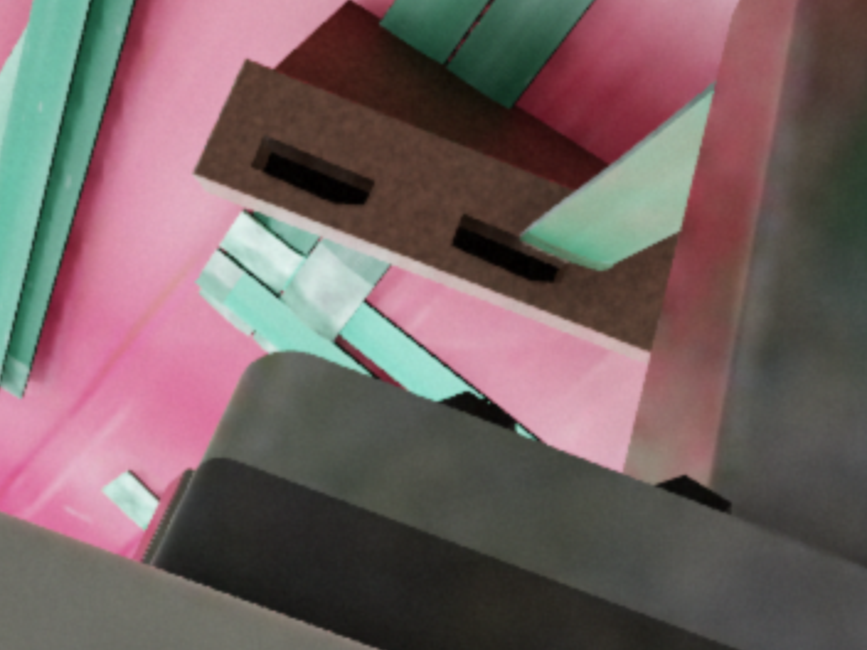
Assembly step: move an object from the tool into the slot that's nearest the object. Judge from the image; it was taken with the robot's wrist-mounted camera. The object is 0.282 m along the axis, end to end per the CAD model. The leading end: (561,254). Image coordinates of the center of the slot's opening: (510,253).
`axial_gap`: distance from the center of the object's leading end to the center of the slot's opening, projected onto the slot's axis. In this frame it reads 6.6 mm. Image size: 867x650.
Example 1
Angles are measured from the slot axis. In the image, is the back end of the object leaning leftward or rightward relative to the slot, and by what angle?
Rightward, 2.8°
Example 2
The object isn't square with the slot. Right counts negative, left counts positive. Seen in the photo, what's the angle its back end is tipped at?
-2.8°
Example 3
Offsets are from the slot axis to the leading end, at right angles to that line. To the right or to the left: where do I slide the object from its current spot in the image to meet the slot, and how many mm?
To the left, 8 mm
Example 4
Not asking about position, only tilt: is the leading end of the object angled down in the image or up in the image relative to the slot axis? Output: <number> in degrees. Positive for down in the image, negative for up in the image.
1.0
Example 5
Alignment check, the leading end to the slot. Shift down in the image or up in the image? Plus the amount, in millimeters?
0 mm
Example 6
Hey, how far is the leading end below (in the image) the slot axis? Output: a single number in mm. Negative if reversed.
0
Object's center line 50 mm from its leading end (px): (603,228)
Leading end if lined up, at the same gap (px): (512,250)
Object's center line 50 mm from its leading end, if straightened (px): (587,233)
